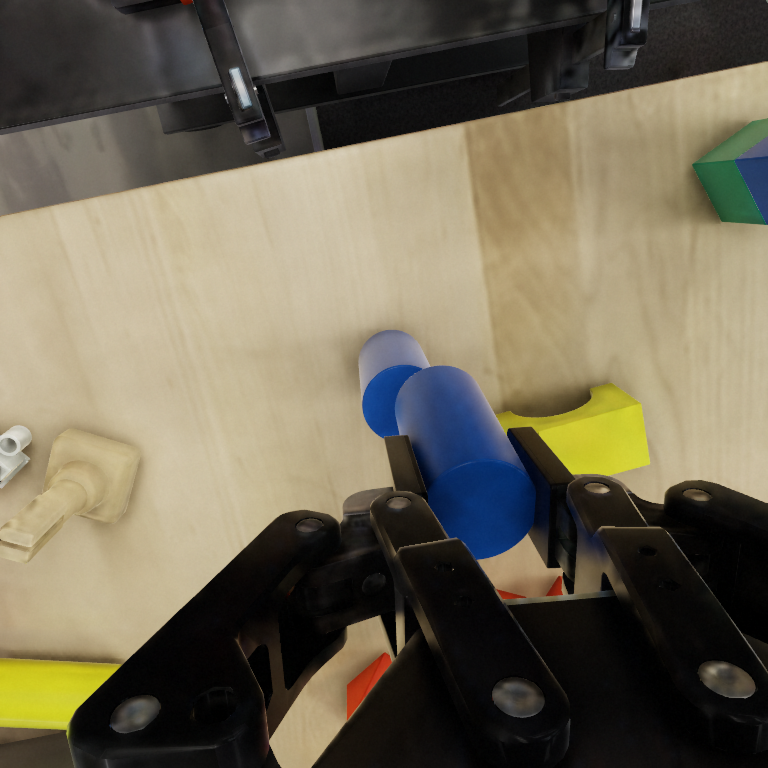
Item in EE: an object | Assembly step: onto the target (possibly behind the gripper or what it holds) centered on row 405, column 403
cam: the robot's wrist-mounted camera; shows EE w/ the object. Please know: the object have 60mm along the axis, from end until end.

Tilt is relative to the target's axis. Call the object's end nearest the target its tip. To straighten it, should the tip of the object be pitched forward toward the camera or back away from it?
The tip should be pitched back away from the camera.
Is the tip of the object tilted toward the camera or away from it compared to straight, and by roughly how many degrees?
Toward the camera, 7°
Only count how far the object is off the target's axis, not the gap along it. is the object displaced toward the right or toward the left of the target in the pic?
toward the right
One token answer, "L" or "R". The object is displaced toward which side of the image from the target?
R
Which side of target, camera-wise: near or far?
Near.
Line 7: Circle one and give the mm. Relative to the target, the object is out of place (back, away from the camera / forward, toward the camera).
Forward, toward the camera, 0.9 mm
